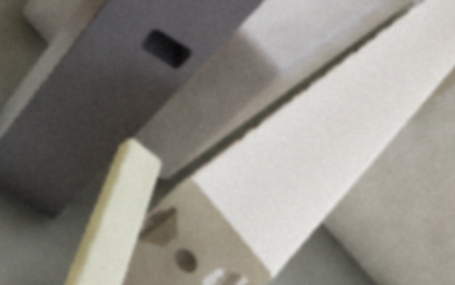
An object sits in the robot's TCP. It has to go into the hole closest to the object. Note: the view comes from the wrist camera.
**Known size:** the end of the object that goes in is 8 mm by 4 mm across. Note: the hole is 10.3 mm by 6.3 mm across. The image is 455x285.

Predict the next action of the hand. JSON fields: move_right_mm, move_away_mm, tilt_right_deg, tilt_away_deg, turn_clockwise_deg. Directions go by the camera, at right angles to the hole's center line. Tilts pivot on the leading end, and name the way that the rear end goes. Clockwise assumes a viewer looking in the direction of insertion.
{"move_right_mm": 0.7, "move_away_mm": -0.9, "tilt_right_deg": 6, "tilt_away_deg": -3, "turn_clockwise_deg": -7}

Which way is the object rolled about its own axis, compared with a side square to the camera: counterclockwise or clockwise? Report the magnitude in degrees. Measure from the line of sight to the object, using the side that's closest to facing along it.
Clockwise, 26°

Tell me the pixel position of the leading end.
[141, 152]

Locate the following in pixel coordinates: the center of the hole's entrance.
[166, 49]

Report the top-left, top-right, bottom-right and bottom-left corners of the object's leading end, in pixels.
[118, 144], [131, 134], [164, 160], [150, 169]

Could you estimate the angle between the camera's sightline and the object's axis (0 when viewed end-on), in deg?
48°

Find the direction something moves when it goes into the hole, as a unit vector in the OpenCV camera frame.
[0.20, -0.60, 0.78]

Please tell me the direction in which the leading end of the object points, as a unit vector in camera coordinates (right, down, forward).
[0.30, -0.61, 0.73]

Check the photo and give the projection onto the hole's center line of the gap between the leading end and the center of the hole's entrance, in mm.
31.5 mm

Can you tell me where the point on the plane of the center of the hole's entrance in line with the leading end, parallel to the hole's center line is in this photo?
[162, 51]
